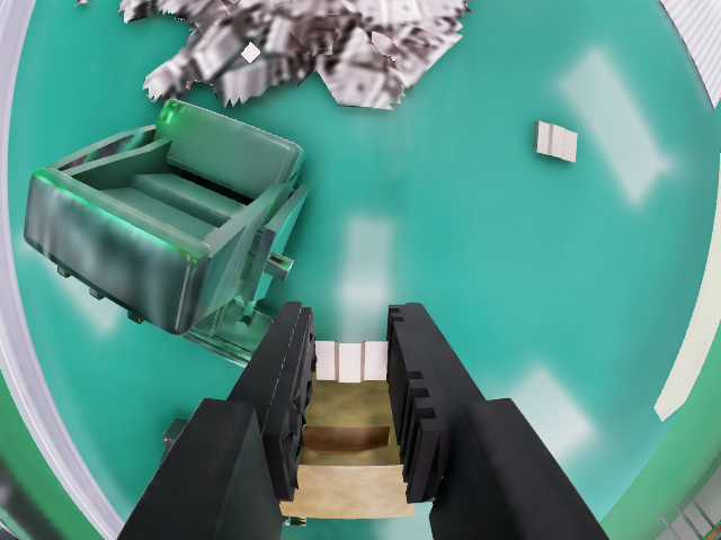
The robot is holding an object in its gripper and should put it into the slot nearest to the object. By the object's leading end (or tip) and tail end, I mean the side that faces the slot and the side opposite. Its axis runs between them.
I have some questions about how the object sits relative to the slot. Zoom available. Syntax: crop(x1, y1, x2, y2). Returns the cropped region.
crop(260, 310, 460, 510)
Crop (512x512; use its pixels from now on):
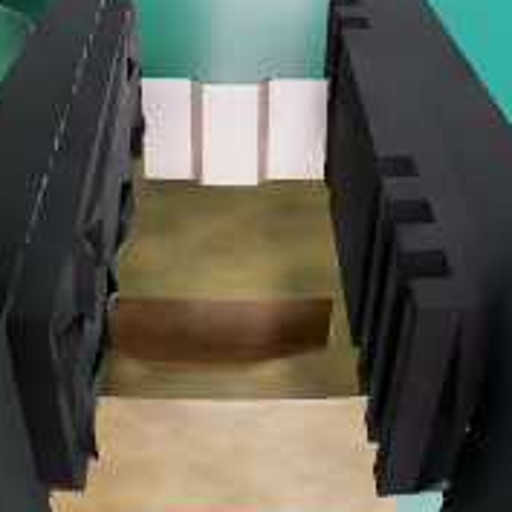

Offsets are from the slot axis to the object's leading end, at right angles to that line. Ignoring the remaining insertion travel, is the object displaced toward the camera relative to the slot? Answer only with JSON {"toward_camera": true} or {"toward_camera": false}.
{"toward_camera": false}

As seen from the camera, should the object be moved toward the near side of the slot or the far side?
near

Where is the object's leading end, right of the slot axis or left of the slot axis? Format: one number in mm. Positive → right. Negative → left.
3

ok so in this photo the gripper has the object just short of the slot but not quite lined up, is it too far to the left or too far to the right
too far to the right

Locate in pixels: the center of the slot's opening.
(208, 332)

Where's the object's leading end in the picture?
(238, 175)

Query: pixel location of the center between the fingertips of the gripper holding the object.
(238, 67)

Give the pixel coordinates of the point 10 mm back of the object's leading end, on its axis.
(239, 77)

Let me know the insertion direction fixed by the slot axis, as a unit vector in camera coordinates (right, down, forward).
[-0.02, 0.96, 0.28]

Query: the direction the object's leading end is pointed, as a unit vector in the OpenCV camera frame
[-0.02, 0.96, 0.28]

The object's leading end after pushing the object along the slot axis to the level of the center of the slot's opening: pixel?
(236, 276)
